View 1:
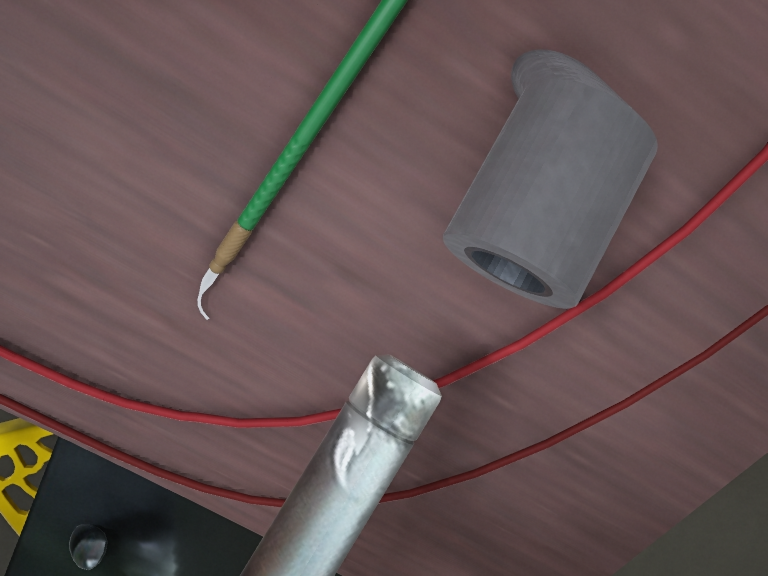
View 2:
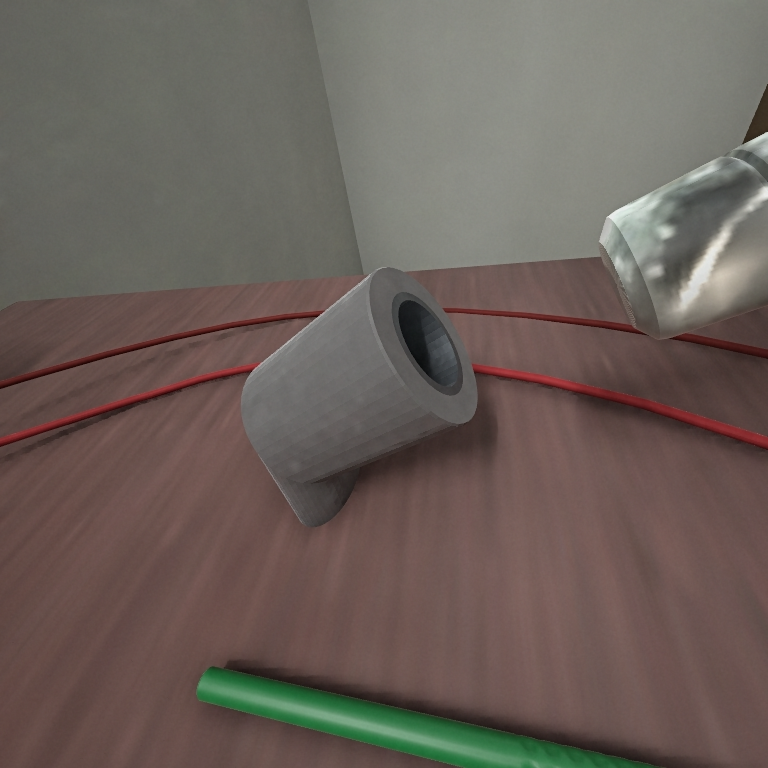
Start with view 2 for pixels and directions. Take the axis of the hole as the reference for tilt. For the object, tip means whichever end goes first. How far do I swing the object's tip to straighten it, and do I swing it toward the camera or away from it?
3°, away from the camera

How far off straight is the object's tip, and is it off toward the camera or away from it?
3°, toward the camera

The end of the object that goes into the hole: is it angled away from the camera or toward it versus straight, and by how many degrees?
Toward the camera, 3°

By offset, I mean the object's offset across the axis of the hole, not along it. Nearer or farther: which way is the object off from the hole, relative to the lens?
Nearer

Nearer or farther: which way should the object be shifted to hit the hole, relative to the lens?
Farther

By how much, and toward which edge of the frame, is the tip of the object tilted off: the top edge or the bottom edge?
5° toward the top edge

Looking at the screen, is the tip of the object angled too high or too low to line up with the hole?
Too high

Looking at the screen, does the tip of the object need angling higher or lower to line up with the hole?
Lower

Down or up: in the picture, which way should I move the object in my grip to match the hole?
up
